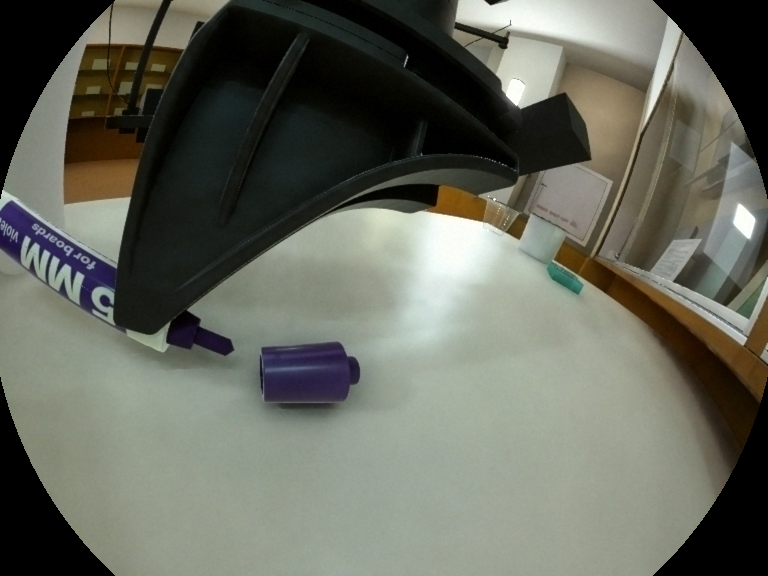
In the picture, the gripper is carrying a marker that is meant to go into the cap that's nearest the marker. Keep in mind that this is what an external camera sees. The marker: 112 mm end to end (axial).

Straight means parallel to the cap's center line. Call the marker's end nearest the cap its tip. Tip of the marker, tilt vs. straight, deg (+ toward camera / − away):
-7°
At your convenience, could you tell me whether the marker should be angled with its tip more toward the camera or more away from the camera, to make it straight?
Toward
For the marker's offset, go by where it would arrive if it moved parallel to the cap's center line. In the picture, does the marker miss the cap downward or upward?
It misses upward in the picture.
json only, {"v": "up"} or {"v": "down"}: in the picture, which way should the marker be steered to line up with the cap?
{"v": "down"}
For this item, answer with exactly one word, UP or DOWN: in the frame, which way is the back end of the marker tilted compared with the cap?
UP
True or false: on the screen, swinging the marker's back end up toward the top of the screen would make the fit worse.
True
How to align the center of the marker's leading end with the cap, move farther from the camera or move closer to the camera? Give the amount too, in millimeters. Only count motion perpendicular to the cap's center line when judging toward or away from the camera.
Can't tell exactly from this view: probably between 13.0 mm closer and 1.0 mm farther. I'd look again from closer, or from another side.
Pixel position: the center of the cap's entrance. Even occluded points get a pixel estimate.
(261, 374)
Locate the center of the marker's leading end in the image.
(234, 350)
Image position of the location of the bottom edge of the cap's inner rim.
(262, 394)
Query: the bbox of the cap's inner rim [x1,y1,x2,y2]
[259, 354, 263, 394]
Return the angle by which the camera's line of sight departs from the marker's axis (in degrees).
86
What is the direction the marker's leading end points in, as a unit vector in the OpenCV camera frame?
[0.79, 0.39, 0.48]
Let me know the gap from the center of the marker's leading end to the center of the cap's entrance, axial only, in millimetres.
7.4
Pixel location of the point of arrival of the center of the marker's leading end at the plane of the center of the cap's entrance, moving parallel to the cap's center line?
(259, 350)
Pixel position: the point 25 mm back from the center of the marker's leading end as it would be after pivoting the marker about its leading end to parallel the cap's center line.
(151, 345)
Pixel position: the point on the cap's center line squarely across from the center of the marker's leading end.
(235, 374)
